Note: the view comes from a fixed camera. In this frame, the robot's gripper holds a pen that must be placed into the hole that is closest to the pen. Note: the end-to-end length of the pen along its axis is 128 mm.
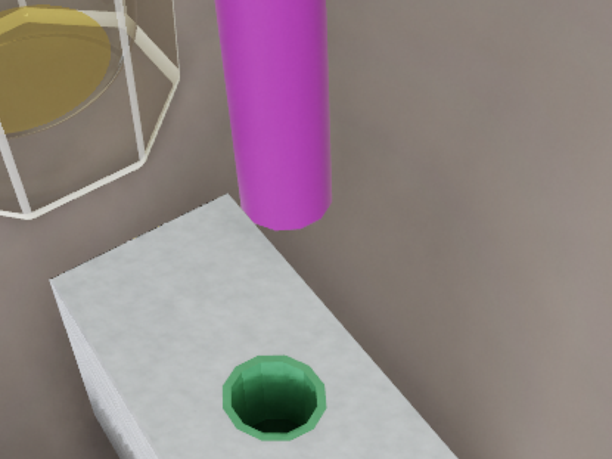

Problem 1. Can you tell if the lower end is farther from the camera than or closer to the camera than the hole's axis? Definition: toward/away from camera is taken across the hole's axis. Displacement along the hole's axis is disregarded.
farther

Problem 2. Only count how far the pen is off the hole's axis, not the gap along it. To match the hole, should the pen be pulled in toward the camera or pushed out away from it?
Pulled in

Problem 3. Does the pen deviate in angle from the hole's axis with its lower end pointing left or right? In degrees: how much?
1° right

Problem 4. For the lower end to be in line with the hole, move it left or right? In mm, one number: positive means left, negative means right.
2.7
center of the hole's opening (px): (273, 396)
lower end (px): (285, 196)
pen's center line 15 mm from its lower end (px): (276, 83)
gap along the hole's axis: 30.4 mm
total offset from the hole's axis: 4.7 mm
